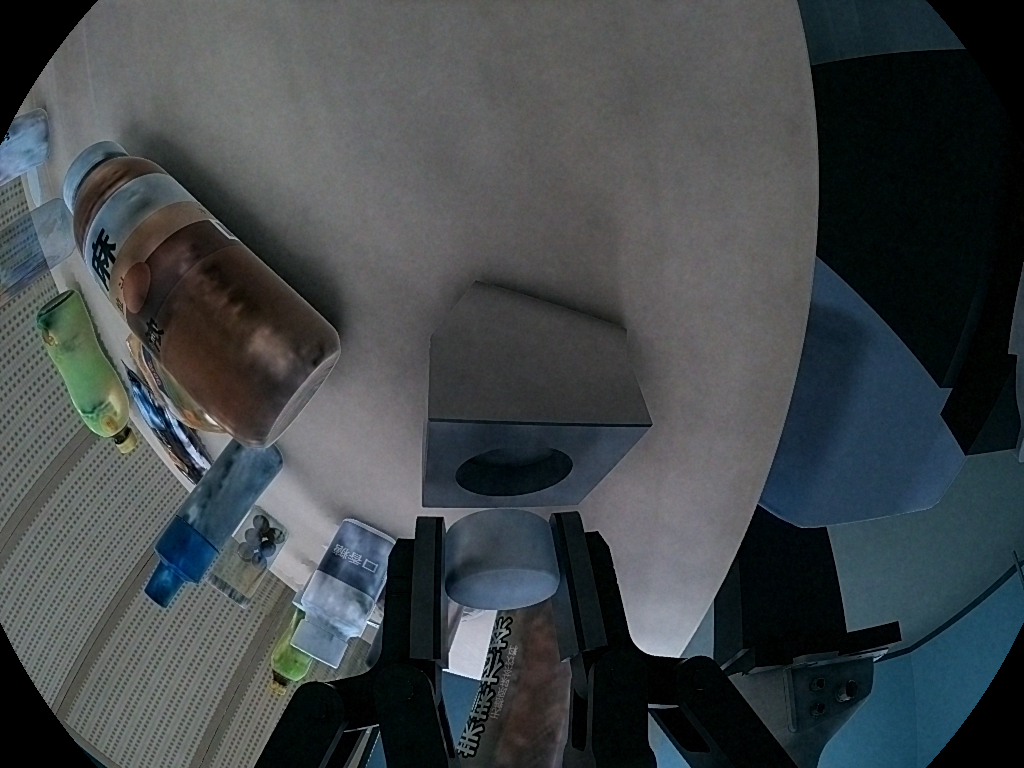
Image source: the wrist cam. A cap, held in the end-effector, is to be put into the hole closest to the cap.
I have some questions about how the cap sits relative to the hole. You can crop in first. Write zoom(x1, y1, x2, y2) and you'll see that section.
zoom(350, 400, 660, 710)
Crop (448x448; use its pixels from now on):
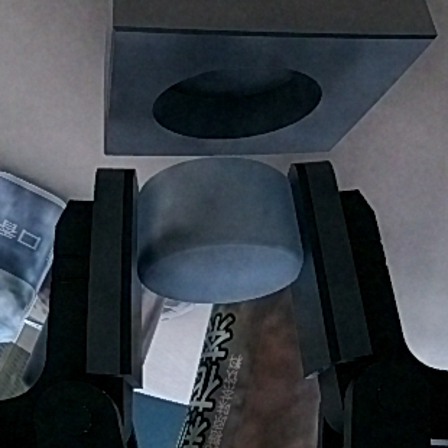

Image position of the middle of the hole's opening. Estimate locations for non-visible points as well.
(237, 107)

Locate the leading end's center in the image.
(215, 197)

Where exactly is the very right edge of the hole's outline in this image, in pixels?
(321, 97)

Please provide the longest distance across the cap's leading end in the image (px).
155 px

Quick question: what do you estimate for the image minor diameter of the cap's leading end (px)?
77 px

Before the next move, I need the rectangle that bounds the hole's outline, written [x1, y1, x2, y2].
[152, 66, 321, 139]

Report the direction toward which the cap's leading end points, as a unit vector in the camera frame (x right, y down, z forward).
[-0.09, -0.60, 0.80]

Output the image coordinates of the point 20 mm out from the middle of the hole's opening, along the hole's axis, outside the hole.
(249, 205)

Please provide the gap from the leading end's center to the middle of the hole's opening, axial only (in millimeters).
16 mm

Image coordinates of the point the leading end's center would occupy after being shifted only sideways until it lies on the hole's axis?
(247, 186)

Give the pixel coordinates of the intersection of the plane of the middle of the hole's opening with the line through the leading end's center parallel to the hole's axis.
(207, 120)

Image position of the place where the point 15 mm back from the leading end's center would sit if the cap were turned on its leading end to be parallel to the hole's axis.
(222, 272)

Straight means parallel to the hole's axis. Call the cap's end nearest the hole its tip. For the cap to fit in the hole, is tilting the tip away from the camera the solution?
No

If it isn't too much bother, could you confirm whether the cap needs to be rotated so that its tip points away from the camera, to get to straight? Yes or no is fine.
No

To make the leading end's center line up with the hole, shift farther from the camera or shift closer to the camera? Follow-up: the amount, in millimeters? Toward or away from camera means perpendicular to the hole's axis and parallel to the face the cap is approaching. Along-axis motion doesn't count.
closer, 5 mm

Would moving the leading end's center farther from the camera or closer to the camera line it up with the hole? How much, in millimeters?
closer, 5 mm

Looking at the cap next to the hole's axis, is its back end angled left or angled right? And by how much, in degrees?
0°
